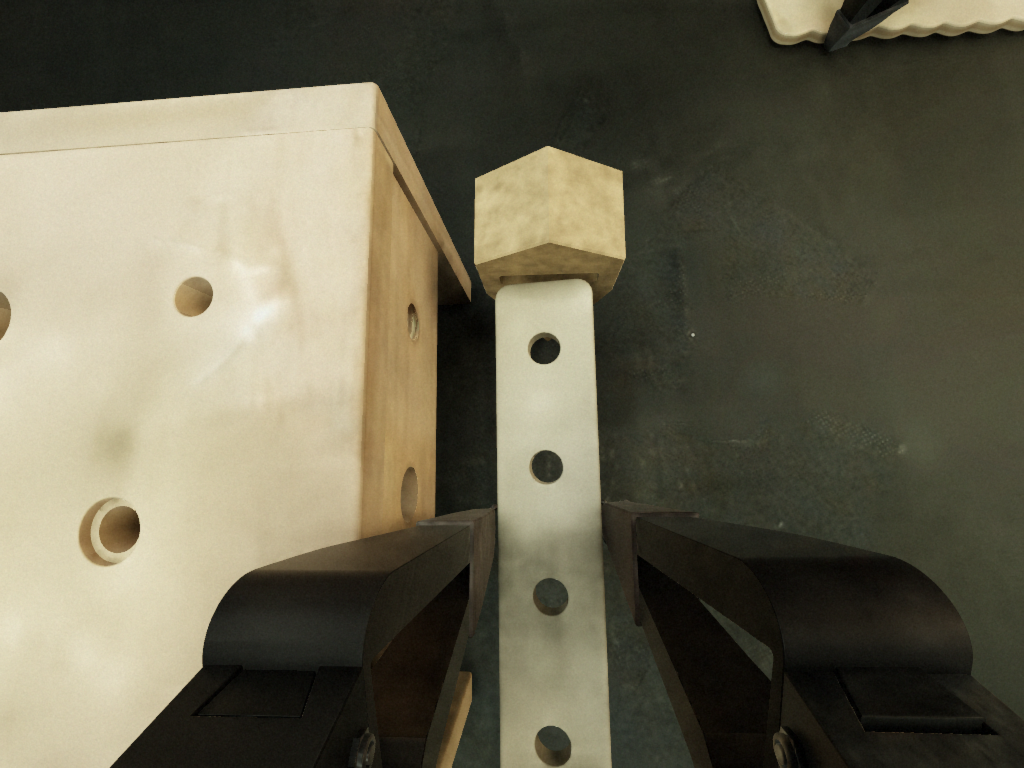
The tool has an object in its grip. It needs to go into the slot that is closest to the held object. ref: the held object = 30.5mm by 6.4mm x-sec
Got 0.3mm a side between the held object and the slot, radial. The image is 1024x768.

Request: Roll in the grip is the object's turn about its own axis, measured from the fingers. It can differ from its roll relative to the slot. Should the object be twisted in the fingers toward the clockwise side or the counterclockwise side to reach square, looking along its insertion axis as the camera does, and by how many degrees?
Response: the clockwise side, 5 degrees

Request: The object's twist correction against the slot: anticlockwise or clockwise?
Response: The twist correction is clockwise.

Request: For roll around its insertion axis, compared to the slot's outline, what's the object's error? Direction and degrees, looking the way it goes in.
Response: Counterclockwise 5°

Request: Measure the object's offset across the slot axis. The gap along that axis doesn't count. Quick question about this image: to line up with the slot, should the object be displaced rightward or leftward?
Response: It should be displaced rightward.

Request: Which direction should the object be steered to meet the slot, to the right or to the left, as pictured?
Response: It should be steered to the right.
